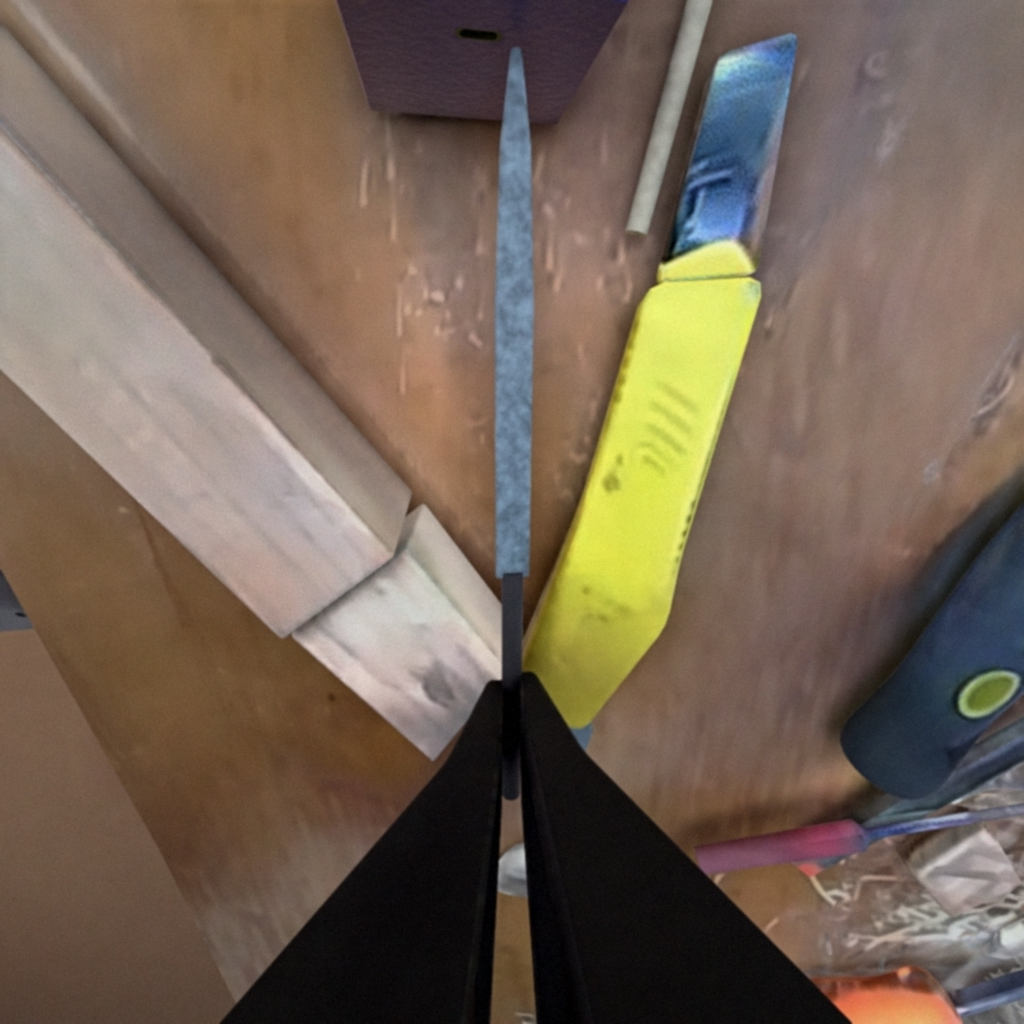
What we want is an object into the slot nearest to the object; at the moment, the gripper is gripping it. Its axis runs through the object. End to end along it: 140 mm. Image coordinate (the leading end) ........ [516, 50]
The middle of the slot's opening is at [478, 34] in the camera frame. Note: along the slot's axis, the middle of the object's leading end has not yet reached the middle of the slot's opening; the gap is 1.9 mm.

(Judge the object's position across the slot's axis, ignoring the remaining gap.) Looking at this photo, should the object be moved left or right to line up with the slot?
It should be moved left.
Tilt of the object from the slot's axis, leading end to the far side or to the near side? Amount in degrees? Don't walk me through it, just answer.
3° to the far side
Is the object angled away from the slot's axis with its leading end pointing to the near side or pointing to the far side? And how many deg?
3° to the far side
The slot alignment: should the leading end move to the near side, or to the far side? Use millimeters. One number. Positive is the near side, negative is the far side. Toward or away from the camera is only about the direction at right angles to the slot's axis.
-0.5
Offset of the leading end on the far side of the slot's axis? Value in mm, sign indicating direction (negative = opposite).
-0.5
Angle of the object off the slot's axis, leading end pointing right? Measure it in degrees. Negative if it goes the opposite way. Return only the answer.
-1
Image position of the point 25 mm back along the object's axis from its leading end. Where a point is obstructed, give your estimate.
[514, 238]
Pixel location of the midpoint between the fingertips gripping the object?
[511, 698]
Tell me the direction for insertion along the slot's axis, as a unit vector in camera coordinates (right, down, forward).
[0.02, -0.94, -0.35]
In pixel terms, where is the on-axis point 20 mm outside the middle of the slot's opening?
[479, 192]
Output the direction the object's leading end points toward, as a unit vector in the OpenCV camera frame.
[0.00, -0.96, -0.29]
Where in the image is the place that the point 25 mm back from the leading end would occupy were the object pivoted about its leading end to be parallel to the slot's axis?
[512, 240]
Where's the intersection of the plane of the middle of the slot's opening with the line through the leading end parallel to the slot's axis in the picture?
[516, 34]
